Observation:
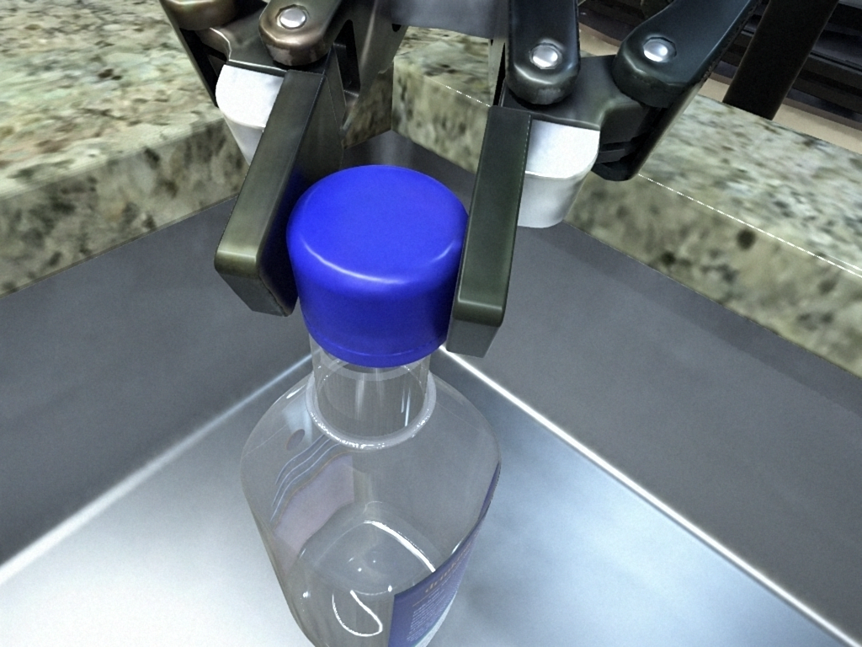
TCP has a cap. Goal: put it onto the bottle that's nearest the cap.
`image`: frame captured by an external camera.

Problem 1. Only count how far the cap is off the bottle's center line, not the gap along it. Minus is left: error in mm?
2 mm
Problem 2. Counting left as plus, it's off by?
-2 mm
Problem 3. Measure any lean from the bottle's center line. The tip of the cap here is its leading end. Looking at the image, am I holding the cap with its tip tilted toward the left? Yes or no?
No
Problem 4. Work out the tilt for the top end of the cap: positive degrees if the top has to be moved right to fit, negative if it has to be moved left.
+2°
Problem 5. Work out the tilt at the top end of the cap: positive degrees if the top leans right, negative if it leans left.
-2°
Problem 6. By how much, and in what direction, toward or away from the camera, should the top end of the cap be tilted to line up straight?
6° away from the camera
